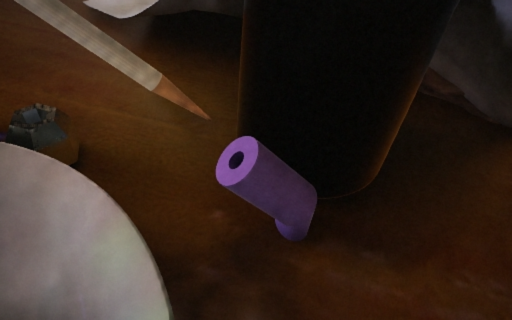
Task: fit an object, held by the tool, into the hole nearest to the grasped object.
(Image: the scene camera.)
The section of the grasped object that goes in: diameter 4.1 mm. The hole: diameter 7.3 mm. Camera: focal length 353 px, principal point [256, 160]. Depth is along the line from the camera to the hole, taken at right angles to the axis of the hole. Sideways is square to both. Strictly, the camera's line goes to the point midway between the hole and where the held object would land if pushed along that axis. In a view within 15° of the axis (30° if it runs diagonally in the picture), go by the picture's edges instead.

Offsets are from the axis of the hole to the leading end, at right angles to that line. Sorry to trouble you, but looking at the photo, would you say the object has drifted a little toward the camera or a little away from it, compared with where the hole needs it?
toward

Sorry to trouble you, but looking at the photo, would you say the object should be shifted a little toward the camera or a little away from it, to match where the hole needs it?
away

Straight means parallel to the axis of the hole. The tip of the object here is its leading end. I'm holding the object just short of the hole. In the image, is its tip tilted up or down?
Up

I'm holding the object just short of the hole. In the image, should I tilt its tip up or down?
Down

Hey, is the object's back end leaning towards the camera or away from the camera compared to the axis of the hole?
away

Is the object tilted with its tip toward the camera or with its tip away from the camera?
It's tilted 3.1° with its tip toward the camera.

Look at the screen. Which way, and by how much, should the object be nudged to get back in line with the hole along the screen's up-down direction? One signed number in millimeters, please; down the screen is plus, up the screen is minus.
+5.8 mm

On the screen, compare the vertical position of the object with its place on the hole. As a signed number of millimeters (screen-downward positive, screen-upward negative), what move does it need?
+5.8 mm
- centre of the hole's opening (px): [236, 160]
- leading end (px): [211, 120]
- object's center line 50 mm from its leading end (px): [51, 9]
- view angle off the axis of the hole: 54.2°
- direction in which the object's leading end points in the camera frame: [0.68, 0.45, 0.58]
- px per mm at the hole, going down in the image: 2.8
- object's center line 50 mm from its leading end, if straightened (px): [57, 1]
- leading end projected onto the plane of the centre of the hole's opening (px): [250, 150]
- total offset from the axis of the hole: 6.8 mm
